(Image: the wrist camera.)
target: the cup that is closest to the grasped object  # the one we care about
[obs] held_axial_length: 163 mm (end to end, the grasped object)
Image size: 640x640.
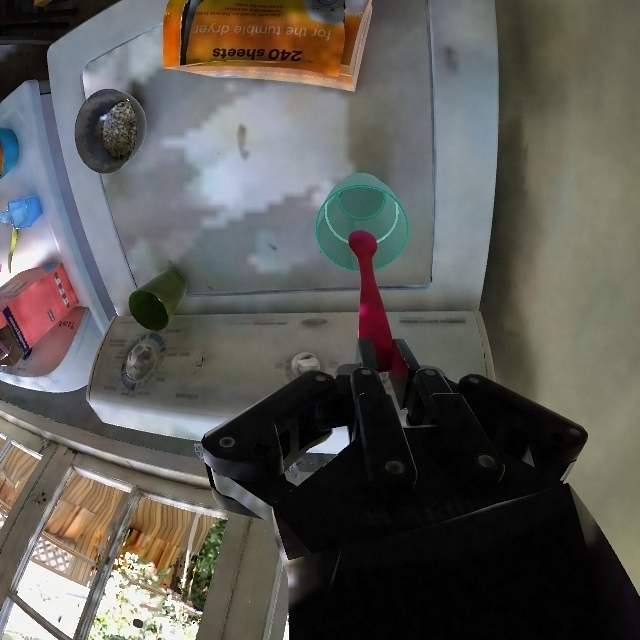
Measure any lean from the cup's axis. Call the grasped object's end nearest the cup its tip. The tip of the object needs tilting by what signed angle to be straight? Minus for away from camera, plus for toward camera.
-6.7°
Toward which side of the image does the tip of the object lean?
Left
